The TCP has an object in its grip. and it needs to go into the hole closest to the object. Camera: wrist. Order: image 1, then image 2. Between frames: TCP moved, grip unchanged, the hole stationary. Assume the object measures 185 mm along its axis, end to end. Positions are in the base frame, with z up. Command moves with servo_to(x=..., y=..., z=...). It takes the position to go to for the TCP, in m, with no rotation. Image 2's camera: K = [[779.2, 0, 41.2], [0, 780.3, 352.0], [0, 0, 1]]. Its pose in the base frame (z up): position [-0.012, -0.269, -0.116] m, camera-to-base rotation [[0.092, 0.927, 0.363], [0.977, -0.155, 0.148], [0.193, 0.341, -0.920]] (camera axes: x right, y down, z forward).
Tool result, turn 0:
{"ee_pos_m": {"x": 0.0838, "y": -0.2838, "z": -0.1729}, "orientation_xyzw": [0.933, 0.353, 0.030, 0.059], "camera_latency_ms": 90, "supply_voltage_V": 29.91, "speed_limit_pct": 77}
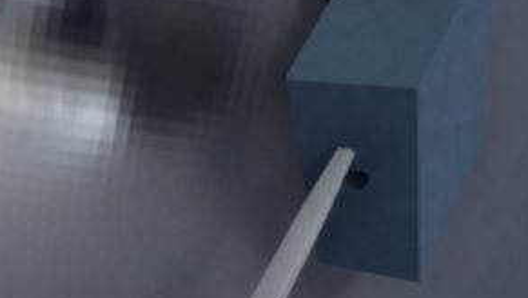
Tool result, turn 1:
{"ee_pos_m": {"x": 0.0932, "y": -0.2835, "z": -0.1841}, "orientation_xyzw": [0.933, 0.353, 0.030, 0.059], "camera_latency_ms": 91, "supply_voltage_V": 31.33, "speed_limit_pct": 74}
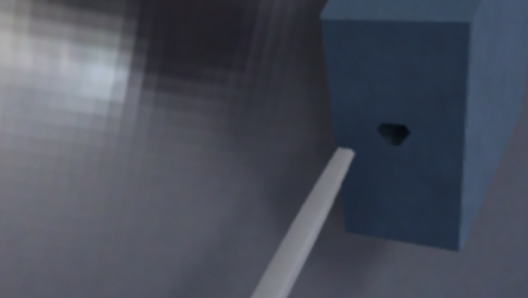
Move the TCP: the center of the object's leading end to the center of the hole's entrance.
servo_to(x=0.0905, y=-0.2762, z=-0.1809)
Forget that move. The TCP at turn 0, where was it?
{"x": 0.0838, "y": -0.2838, "z": -0.1729}
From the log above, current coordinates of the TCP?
{"x": 0.0932, "y": -0.2835, "z": -0.1841}
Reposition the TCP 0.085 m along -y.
servo_to(x=0.0932, y=-0.3685, z=-0.1841)
